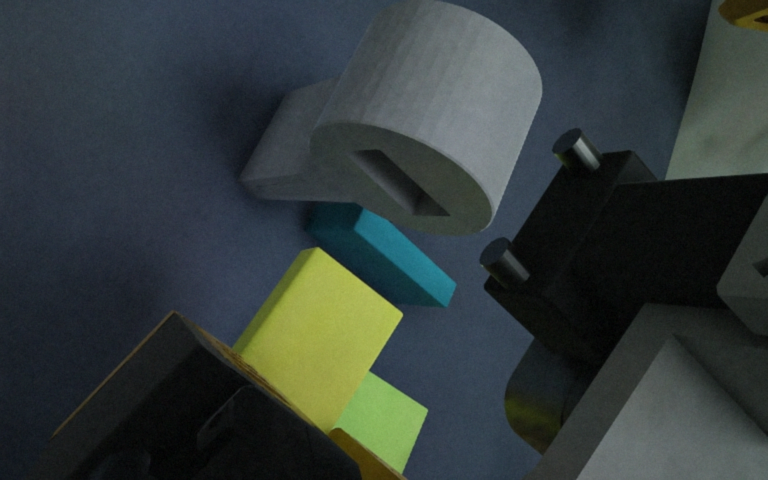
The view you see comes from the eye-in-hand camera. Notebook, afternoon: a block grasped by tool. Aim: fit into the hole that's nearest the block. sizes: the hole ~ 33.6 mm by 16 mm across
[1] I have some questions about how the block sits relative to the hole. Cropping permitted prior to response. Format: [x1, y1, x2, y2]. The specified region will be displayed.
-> [230, 100, 580, 450]
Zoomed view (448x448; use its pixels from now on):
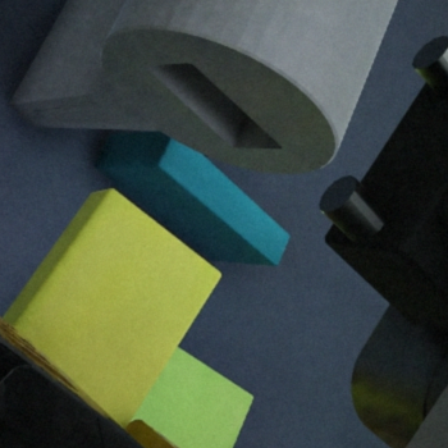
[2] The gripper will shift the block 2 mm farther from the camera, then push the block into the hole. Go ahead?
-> Not yet. Swing the block's back end 9° right, pivoting on its leading end. Turn it 20° clockwise, as seen from its back end. Then make that move, and slide it straight in.
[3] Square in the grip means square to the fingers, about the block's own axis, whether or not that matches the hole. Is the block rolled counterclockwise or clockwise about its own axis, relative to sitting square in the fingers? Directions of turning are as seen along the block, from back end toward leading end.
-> counterclockwise
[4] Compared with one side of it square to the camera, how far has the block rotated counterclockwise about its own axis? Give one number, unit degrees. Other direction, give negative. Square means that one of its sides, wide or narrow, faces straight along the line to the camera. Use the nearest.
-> -16
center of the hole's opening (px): (215, 108)
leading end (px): (157, 231)
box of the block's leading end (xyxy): [93, 186, 221, 273]
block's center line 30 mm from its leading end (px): (76, 352)
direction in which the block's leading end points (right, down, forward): [0.52, -0.78, 0.34]
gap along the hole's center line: 32 mm
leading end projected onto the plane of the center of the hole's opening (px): (216, 104)
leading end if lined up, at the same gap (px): (157, 233)
